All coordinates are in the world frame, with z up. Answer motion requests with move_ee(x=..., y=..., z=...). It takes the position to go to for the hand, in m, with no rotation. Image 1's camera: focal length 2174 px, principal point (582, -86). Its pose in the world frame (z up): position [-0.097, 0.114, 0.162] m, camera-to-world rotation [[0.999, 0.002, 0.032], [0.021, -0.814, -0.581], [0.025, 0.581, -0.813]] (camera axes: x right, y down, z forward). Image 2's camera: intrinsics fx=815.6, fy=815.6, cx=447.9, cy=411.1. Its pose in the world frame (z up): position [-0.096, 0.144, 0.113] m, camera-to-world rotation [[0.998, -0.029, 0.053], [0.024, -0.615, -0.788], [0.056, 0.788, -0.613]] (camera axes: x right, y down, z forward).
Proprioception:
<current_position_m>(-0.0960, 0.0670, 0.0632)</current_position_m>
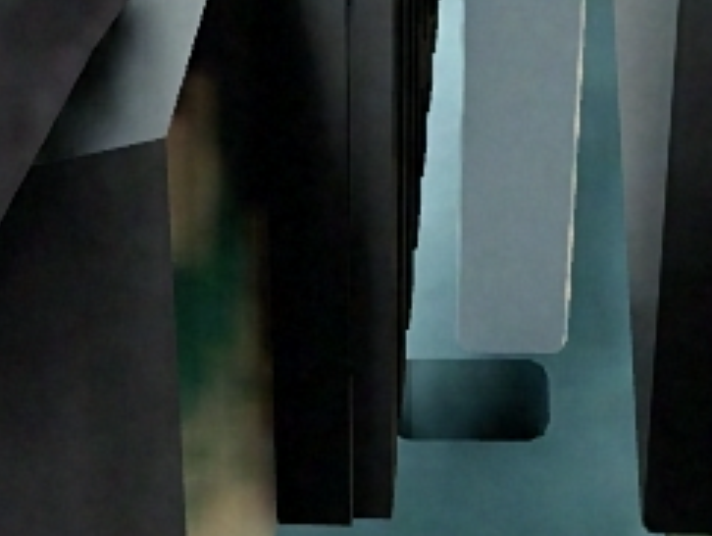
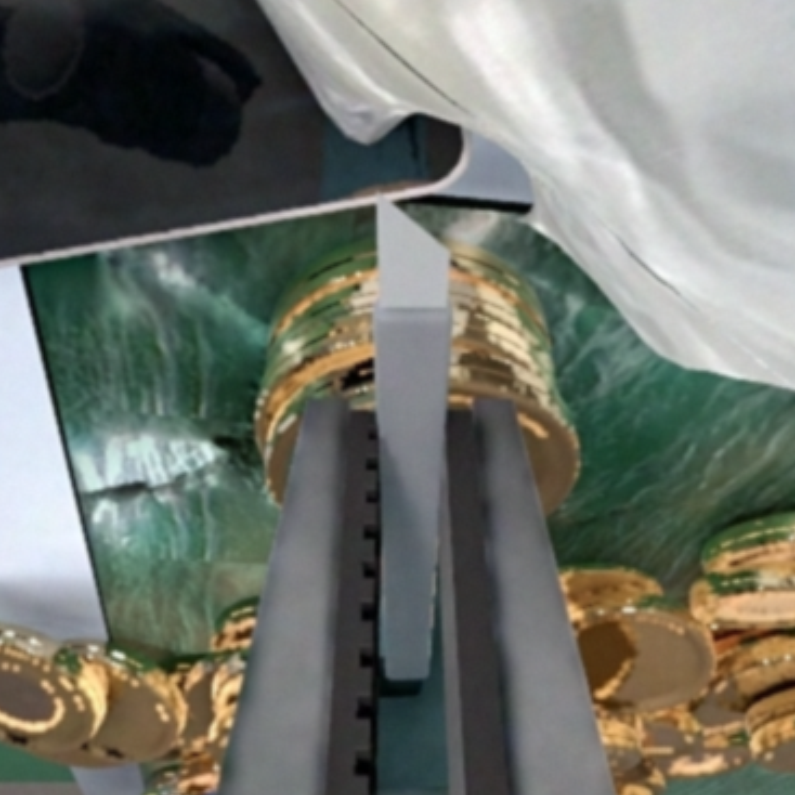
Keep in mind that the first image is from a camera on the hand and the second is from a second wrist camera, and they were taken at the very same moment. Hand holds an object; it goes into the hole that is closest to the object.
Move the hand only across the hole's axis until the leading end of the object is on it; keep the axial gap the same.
move_ee(x=-0.0986, y=0.0671, z=0.0611)
